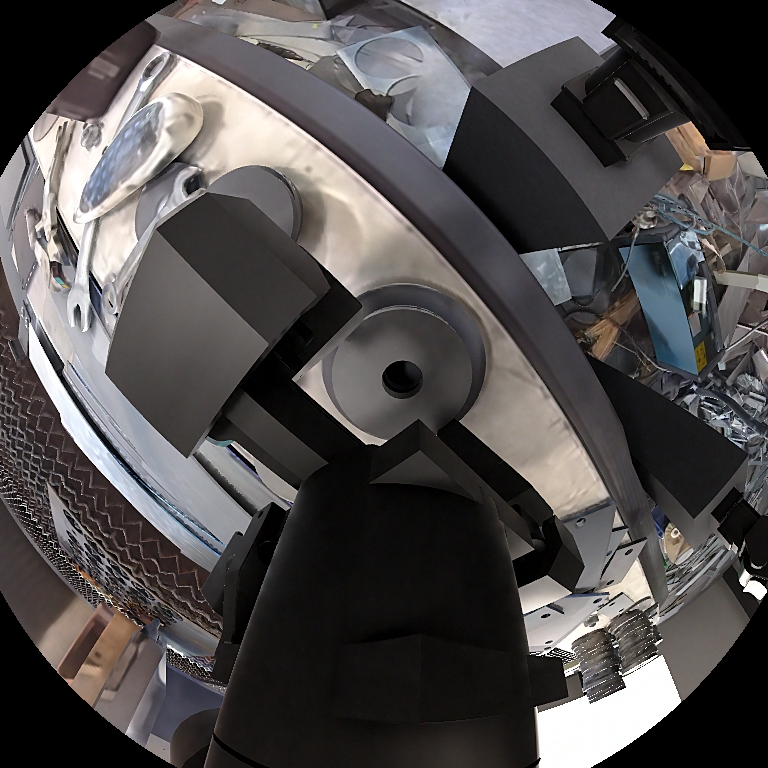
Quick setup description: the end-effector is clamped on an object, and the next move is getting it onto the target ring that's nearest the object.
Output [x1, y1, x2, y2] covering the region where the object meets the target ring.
[290, 270, 540, 520]
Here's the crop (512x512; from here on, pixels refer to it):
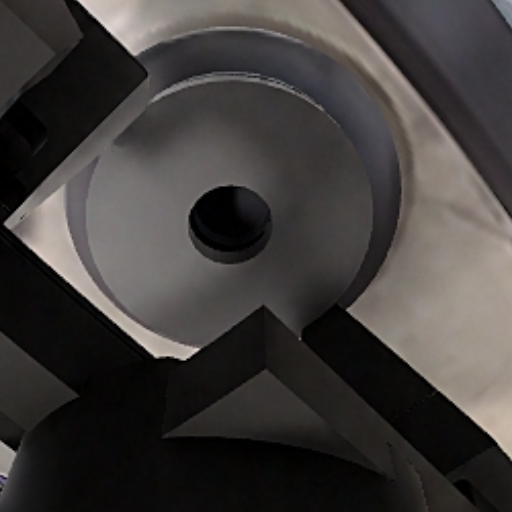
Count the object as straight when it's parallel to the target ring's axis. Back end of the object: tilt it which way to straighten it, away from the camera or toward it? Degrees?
Toward the camera, 3.7°
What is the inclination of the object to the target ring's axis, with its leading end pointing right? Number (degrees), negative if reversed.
-2.8
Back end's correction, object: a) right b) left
b
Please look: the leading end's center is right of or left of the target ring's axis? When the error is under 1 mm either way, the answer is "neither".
neither
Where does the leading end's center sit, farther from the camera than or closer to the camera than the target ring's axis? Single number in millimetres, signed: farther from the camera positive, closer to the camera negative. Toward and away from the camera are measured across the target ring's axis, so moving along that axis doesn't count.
-0.4
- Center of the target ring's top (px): (231, 208)
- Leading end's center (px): (229, 214)
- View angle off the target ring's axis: 17.4 degrees
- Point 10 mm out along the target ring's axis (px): (231, 220)
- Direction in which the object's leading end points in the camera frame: [0.02, -0.40, 0.92]
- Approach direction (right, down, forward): [0.07, -0.34, 0.94]
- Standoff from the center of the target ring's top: 6.7 mm
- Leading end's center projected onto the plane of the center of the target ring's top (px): (229, 207)
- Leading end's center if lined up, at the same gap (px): (231, 216)
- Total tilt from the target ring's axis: 4.6 degrees
